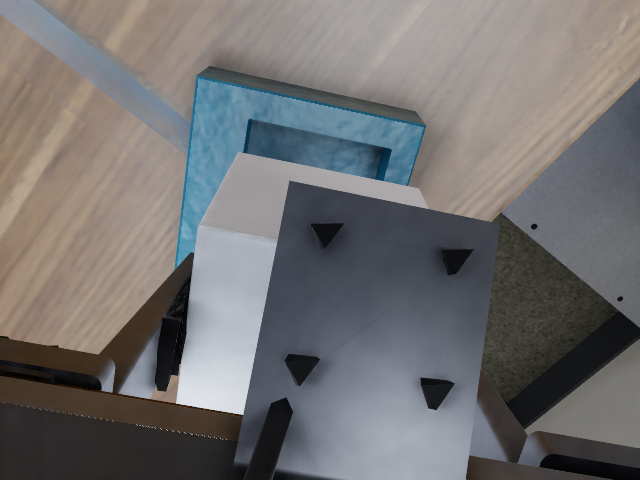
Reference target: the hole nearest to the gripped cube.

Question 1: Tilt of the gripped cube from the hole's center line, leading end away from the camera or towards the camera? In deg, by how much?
away, 0.2°

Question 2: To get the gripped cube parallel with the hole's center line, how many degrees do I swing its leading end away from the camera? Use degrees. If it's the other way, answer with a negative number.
-0.2

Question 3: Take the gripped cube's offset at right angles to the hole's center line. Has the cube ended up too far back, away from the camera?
No

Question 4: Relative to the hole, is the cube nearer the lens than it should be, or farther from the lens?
Nearer
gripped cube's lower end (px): [311, 251]
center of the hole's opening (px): [306, 201]
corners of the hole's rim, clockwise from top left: [248, 118], [392, 149], [357, 274], [227, 249]
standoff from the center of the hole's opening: 73 mm
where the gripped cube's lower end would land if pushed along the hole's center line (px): [314, 186]
